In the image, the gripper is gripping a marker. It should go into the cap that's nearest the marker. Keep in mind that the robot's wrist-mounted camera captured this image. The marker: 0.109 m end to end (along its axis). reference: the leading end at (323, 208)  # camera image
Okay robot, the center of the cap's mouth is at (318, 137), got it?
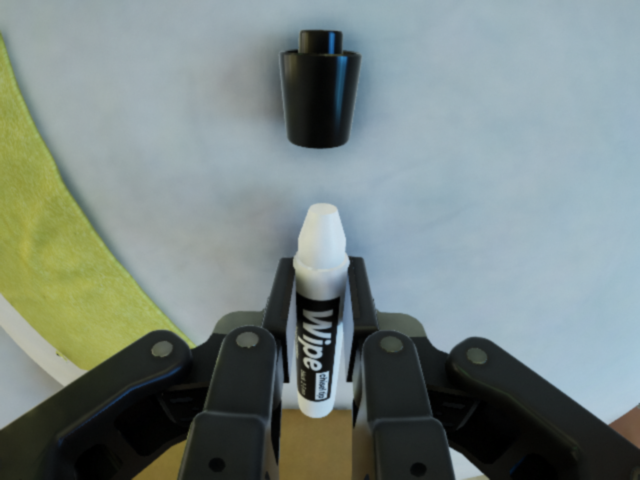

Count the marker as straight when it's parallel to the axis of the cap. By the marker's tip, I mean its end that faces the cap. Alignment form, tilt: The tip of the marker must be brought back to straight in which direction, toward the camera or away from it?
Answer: The tip must be brought back 10° toward the camera.

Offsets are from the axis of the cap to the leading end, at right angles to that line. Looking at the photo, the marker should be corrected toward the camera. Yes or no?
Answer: No

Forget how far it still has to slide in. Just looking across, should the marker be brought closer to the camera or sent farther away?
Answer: farther away
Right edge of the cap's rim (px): (346, 138)
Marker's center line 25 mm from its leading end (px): (320, 278)
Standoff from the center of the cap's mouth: 20.5 mm
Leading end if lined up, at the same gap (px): (316, 202)
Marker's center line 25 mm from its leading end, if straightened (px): (320, 270)
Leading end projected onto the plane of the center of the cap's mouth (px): (325, 141)
